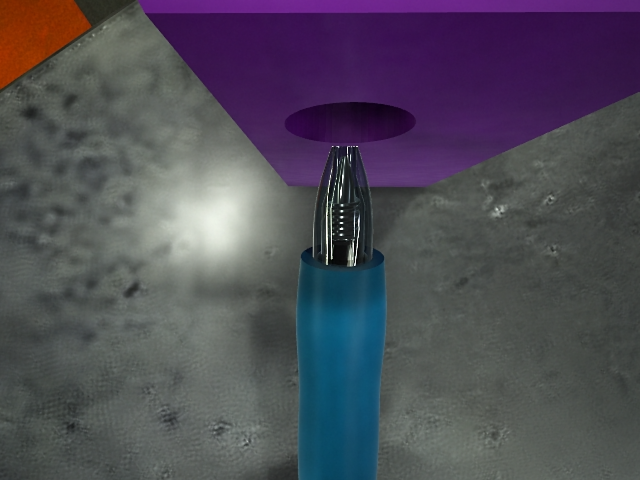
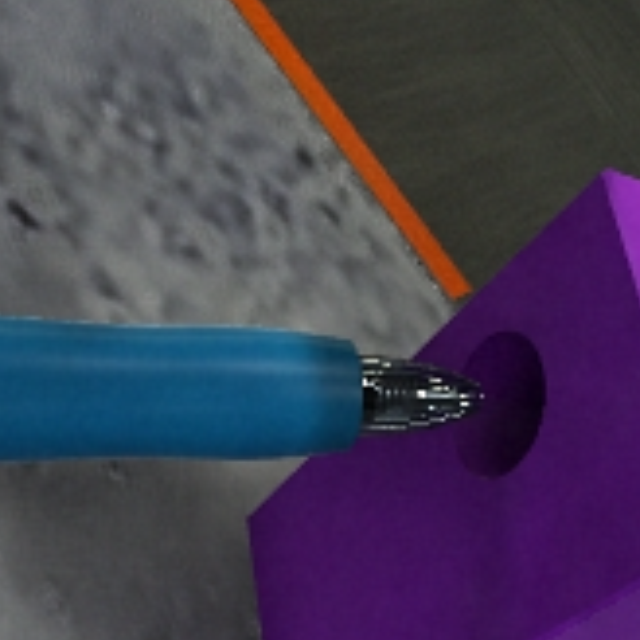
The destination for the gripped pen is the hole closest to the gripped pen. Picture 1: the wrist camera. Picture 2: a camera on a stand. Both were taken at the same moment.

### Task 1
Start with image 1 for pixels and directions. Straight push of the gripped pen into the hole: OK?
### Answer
No. Swing the gripped pen's rear end 16 degrees towards the camera, pivoting on its leading end. Then guide it straight in.
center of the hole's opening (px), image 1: x=349, y=126
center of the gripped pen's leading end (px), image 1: x=344, y=146
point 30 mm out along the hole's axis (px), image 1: x=346, y=407
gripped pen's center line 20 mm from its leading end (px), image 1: x=341, y=314
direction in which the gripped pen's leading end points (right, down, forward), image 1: [0.00, -0.96, -0.29]
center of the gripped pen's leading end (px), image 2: x=476, y=397
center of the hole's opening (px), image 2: x=496, y=404
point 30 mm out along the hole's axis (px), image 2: x=187, y=342
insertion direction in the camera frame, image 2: [0.81, 0.10, 0.58]
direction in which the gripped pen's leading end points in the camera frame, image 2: [0.93, -0.03, 0.37]
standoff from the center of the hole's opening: 2.1 mm
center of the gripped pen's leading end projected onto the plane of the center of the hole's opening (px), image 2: x=494, y=401
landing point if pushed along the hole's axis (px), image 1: x=344, y=126
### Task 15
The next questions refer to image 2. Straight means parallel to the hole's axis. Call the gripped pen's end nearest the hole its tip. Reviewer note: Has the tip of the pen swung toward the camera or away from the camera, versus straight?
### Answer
The tip has swung 12° toward the camera.
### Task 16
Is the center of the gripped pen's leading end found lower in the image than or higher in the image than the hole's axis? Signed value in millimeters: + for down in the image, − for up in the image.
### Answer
-0.3
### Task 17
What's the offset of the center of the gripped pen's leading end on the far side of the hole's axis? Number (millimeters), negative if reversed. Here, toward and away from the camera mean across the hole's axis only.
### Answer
0.3
